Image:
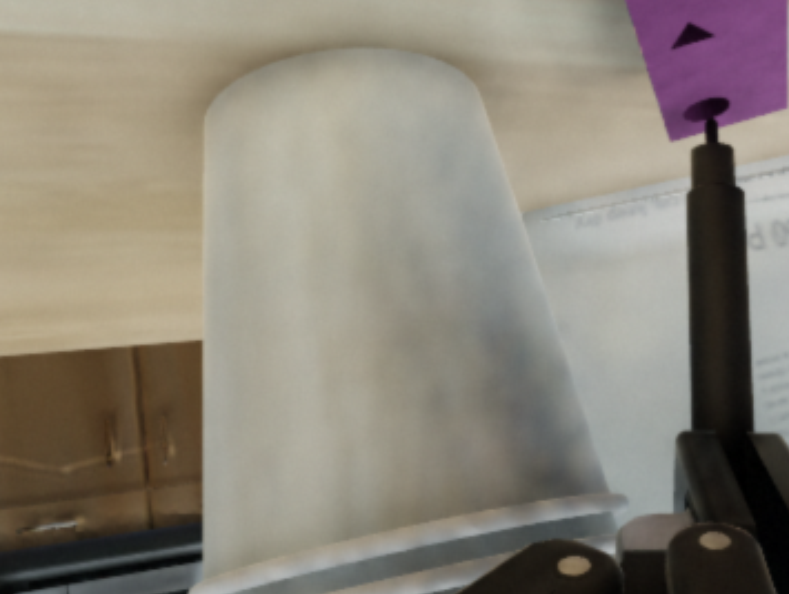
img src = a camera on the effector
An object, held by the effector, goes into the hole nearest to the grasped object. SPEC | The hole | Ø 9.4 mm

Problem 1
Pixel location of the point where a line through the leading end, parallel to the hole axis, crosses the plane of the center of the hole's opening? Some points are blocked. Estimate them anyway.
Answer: x=707, y=105

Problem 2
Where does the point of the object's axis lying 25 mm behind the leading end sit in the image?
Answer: x=715, y=240

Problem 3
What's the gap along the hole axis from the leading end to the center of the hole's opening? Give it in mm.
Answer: 2.9 mm

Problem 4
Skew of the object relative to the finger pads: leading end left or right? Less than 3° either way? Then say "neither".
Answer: neither

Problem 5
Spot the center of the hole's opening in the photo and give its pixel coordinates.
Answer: x=706, y=109

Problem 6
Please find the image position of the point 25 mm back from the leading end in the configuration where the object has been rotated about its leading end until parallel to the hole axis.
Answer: x=744, y=237

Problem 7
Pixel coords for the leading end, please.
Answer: x=711, y=118

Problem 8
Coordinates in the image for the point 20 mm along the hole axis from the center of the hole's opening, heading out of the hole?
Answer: x=732, y=202

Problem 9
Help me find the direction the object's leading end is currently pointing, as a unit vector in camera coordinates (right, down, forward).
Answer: [0.00, -0.97, 0.25]

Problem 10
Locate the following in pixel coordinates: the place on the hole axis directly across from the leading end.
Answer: x=710, y=123

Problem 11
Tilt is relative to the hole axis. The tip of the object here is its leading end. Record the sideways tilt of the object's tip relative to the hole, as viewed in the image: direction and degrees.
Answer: Right, 12°

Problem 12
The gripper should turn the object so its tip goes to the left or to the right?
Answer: So the tip goes to the left.

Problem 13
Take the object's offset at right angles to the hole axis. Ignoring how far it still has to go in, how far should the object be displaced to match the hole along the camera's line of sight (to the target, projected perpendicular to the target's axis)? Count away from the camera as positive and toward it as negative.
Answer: +2.0 mm
